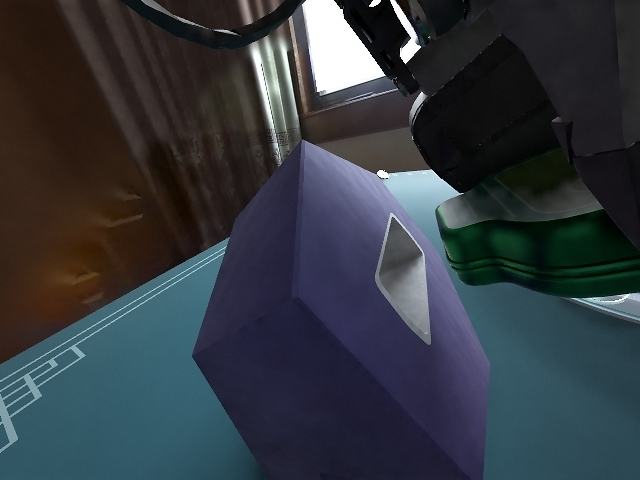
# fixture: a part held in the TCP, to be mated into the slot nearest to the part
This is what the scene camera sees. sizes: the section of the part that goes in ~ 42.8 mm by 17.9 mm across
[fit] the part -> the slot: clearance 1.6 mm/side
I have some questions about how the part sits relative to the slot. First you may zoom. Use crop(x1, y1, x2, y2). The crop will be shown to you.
crop(280, 90, 640, 450)
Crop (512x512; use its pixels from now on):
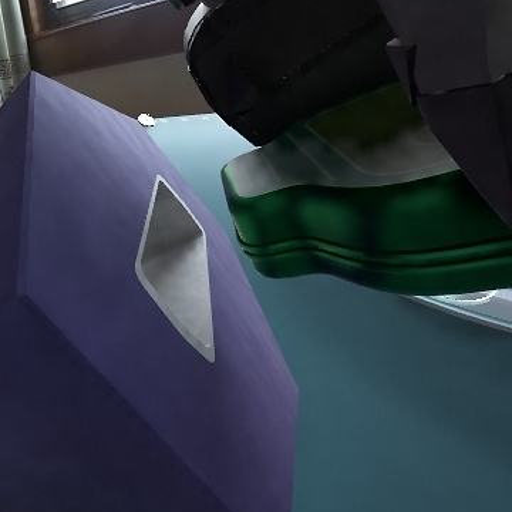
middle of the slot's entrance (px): x=179, y=245
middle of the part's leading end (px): x=231, y=219
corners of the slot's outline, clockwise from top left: x=159, y=176, x=202, y=230, x=211, y=357, x=138, y=273
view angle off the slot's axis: 71°
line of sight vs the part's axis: 86°
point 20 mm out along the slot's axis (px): x=268, y=202
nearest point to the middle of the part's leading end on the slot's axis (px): x=232, y=219
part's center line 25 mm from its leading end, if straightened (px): x=379, y=147
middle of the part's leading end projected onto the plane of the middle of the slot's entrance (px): x=178, y=245
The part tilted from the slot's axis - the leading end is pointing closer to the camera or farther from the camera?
closer
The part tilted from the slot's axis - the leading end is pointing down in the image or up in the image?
up
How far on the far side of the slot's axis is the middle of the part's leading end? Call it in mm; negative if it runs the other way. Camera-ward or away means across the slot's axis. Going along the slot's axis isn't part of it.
-0.9
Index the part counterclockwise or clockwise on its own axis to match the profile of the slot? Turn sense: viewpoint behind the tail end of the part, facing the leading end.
clockwise
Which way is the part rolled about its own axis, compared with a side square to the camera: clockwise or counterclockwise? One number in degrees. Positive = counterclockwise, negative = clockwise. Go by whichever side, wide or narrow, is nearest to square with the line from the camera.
30
